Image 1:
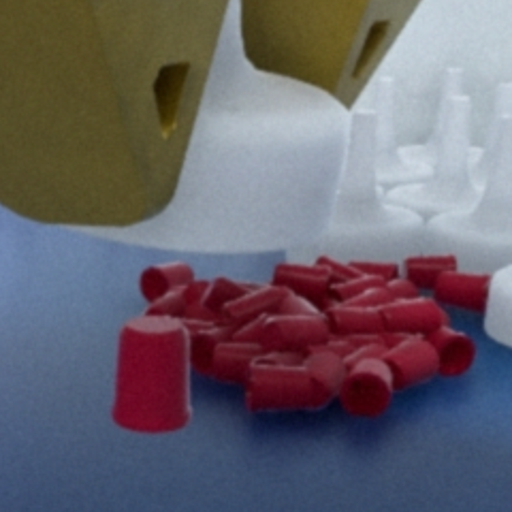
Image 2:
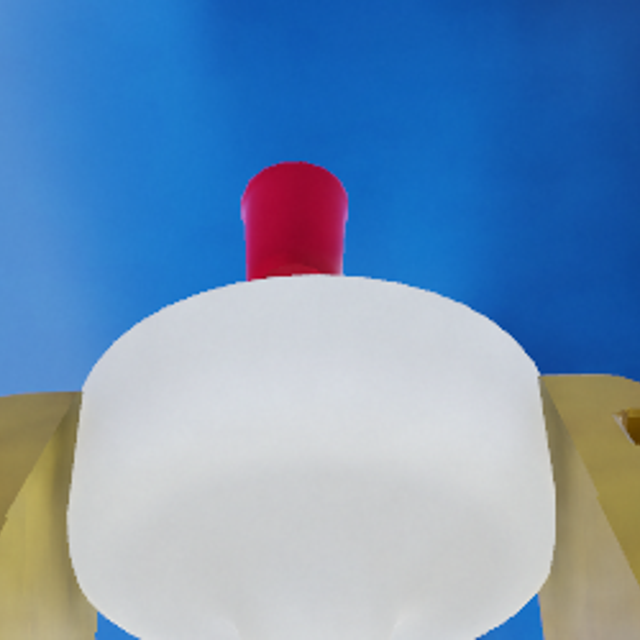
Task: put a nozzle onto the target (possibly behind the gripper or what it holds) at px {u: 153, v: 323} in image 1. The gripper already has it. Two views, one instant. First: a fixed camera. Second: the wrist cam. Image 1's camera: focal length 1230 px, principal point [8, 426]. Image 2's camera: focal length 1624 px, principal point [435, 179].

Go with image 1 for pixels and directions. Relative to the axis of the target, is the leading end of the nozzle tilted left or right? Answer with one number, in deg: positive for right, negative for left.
-6
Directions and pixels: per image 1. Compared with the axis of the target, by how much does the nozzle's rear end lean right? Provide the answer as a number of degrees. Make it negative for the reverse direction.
+6
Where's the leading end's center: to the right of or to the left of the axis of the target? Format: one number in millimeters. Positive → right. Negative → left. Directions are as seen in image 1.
+1.2
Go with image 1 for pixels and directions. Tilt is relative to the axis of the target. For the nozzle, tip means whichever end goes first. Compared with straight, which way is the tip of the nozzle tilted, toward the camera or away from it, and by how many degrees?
Away from the camera, 4°
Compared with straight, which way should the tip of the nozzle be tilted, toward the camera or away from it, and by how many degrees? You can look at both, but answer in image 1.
Toward the camera, 4°
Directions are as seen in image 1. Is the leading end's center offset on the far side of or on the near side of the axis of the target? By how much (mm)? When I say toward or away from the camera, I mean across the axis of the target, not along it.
Far side, 1.1 mm
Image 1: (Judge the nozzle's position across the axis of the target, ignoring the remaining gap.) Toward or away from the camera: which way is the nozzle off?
Away from the camera
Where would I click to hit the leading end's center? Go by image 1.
[168, 200]
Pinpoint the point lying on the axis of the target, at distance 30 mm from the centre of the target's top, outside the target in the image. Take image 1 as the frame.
[162, 19]
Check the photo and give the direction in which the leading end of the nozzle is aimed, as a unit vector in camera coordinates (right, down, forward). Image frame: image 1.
[-0.08, 0.89, 0.45]
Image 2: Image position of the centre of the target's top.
[293, 292]
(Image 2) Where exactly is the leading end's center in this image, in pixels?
[315, 422]
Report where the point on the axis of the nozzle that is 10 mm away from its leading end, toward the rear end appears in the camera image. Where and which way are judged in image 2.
[316, 551]
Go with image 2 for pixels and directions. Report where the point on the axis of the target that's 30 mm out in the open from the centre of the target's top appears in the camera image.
[290, 635]
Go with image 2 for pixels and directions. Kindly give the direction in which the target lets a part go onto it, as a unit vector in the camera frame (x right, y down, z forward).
[-0.06, -0.64, 0.77]
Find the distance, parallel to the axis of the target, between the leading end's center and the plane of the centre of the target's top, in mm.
12.6 mm
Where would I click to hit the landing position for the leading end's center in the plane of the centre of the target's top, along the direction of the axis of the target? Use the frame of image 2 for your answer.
[315, 296]
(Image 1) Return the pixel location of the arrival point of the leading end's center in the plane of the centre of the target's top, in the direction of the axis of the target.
[165, 320]
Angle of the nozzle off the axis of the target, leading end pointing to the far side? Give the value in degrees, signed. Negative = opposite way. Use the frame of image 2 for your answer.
-7
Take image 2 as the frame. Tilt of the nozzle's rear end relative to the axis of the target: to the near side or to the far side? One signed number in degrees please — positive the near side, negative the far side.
-7
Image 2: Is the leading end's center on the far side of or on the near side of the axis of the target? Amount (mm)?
Far side, 0.4 mm
